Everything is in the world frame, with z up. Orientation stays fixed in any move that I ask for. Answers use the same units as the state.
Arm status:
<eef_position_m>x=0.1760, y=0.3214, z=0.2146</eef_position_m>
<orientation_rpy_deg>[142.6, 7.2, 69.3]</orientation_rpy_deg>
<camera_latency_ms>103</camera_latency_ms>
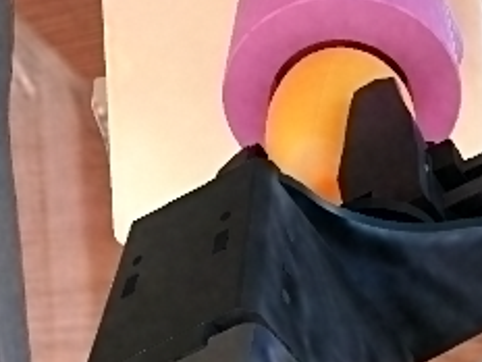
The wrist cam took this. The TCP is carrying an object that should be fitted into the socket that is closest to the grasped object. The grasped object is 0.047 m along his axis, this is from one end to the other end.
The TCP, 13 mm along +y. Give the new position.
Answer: x=0.1760, y=0.3344, z=0.2146
